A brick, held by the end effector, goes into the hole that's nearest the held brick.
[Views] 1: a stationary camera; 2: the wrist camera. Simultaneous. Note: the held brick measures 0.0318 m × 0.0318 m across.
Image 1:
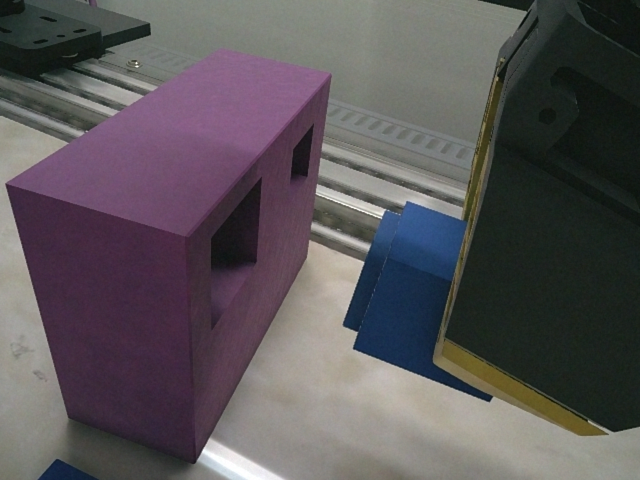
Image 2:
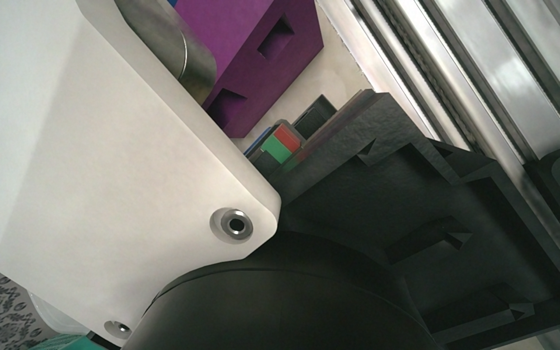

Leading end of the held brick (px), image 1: (363, 266)
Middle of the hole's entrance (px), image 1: (237, 252)
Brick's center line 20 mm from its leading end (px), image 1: (432, 292)
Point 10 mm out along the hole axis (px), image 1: (270, 262)
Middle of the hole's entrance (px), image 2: (222, 111)
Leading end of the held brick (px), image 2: (260, 141)
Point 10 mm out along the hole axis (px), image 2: (232, 121)
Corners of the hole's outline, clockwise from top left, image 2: (222, 87), (248, 98), (223, 129), (194, 127)
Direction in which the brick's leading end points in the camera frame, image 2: [-0.68, -0.73, -0.02]
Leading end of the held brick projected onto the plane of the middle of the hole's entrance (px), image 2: (227, 103)
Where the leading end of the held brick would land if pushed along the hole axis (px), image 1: (247, 233)
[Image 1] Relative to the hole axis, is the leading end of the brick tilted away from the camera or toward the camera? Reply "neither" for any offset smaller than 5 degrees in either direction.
neither
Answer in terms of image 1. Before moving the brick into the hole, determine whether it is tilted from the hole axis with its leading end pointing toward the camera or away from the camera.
Toward
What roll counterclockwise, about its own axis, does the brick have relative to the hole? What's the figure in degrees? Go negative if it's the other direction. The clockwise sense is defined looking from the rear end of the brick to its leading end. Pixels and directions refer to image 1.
-4
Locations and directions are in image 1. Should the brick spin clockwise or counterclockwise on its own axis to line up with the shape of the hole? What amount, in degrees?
Counterclockwise, 4 degrees
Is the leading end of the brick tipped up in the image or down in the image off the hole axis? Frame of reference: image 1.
Up
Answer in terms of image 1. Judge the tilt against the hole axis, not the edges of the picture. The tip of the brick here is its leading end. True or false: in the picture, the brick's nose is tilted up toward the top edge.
True
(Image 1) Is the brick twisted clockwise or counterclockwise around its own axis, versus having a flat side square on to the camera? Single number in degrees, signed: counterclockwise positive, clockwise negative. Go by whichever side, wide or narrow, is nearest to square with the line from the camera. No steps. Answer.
35
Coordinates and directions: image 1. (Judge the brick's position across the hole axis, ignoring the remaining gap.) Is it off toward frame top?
Yes
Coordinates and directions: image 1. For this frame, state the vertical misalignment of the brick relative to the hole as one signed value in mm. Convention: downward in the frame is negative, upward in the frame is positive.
+6.0 mm
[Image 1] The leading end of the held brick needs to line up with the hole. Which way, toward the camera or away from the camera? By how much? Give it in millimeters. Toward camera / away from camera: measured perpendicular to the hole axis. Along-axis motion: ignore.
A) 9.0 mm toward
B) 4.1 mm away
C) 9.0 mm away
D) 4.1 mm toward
D
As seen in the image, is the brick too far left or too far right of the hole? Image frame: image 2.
Too far right
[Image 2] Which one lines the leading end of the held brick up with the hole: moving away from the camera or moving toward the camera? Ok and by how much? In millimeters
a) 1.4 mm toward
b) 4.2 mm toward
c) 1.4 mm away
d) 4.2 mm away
d
